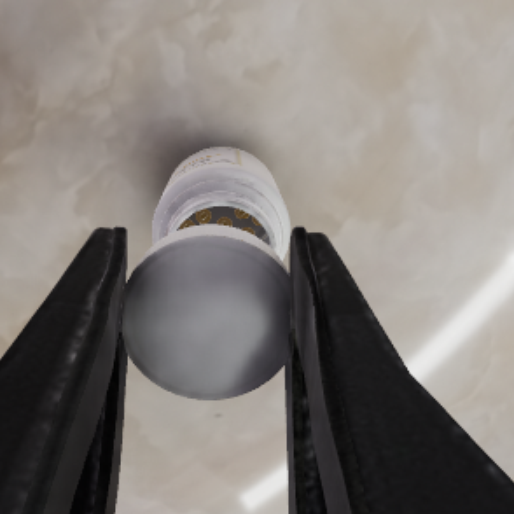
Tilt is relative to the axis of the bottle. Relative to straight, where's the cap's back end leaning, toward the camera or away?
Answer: It's leaning toward the camera.
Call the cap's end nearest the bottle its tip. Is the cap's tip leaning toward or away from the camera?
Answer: It's leaning away from the camera.
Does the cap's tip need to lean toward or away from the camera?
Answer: It needs to lean toward the camera.
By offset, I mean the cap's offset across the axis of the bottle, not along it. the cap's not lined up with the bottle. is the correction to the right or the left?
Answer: to the right
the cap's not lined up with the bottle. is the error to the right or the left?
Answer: to the left
